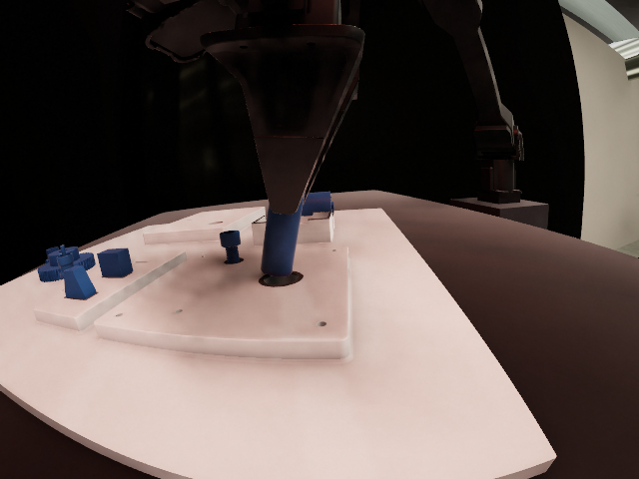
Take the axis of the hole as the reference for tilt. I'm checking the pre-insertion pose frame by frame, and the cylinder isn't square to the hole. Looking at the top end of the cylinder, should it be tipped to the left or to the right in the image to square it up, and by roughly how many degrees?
To the left, about 13.9°
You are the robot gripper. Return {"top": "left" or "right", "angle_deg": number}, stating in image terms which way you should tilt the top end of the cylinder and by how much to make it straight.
{"top": "left", "angle_deg": 13.9}
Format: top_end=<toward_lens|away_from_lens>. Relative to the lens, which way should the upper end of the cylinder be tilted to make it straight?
top_end=away_from_lens
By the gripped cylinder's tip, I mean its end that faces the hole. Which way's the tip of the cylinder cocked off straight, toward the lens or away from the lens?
Away
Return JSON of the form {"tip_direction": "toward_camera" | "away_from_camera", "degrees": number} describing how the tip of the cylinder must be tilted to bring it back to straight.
{"tip_direction": "toward_camera", "degrees": 4.2}
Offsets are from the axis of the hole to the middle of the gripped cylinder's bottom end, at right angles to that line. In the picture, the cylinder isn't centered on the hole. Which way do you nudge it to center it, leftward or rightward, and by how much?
Rightward, 2.0 mm
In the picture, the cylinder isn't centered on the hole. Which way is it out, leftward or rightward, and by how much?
Leftward, 2.0 mm
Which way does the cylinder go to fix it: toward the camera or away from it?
Toward the camera, 4.3 mm.
